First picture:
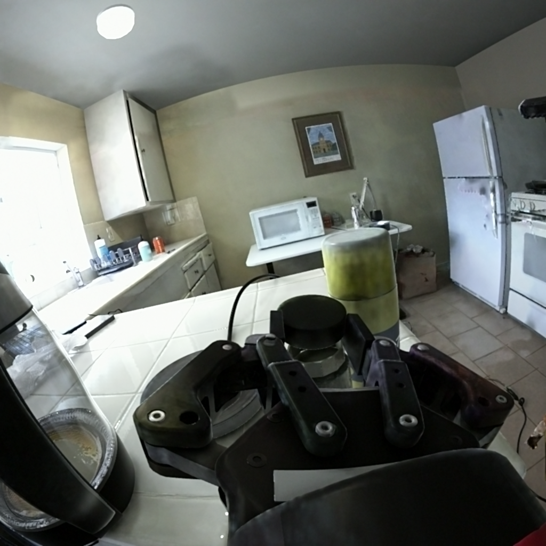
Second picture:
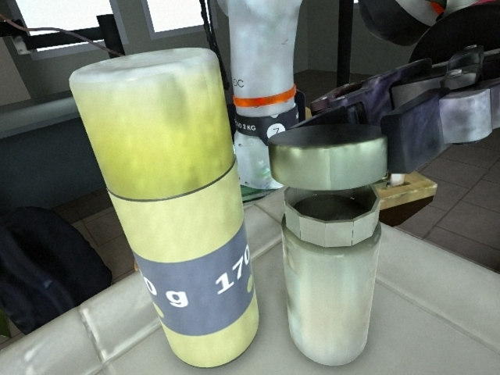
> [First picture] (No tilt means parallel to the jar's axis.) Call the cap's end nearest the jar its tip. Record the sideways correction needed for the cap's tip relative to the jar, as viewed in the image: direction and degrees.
Right, 9°
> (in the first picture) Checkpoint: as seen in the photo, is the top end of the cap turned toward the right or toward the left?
right
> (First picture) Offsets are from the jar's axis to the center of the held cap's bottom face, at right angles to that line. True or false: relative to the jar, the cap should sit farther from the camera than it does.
False
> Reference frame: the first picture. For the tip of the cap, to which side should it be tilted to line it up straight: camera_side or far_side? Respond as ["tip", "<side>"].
["tip", "camera_side"]
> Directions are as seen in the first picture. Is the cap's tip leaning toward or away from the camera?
It's leaning away from the camera.
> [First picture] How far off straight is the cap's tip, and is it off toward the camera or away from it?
7°, away from the camera
